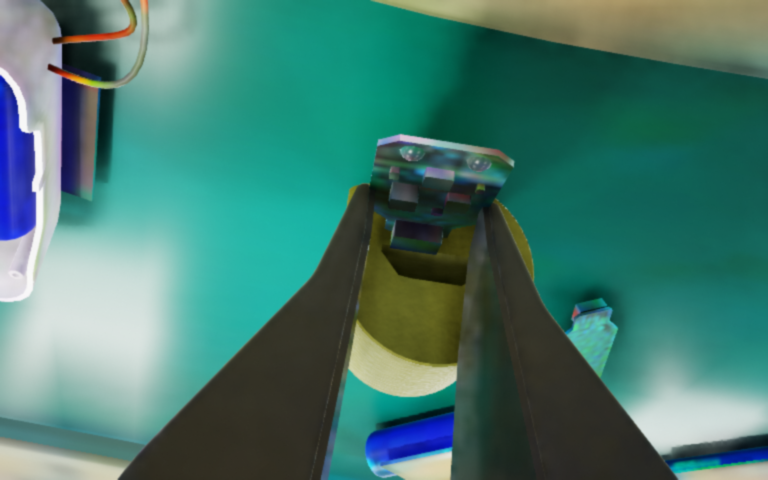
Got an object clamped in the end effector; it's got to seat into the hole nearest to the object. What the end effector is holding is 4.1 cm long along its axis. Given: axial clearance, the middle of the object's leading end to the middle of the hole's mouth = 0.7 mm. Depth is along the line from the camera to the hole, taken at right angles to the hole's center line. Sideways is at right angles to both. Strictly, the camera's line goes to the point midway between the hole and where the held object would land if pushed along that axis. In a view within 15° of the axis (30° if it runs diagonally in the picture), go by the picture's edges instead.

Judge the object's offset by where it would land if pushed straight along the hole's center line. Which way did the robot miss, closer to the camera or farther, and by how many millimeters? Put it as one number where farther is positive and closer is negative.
+2.3 mm

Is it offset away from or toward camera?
Away

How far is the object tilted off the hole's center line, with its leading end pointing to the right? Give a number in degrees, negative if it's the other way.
0.7

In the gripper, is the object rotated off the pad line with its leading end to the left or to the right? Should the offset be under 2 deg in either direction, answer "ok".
ok

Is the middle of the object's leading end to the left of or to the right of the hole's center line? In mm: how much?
left, 6.3 mm

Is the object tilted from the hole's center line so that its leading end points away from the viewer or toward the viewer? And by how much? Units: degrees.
toward, 0.5 deg

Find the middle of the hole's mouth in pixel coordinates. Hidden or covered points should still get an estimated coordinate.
[437, 267]

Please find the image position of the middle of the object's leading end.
[414, 241]

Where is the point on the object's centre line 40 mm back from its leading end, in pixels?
[447, 157]

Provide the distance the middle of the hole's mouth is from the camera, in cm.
16.2 cm

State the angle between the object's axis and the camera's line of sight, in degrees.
19.1 deg

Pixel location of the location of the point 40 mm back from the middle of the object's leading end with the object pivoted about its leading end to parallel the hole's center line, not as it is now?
[449, 160]

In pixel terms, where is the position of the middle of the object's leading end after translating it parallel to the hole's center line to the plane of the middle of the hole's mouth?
[413, 242]

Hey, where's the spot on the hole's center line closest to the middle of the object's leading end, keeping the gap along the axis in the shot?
[438, 266]

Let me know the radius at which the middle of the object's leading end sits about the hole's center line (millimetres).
6.7 mm
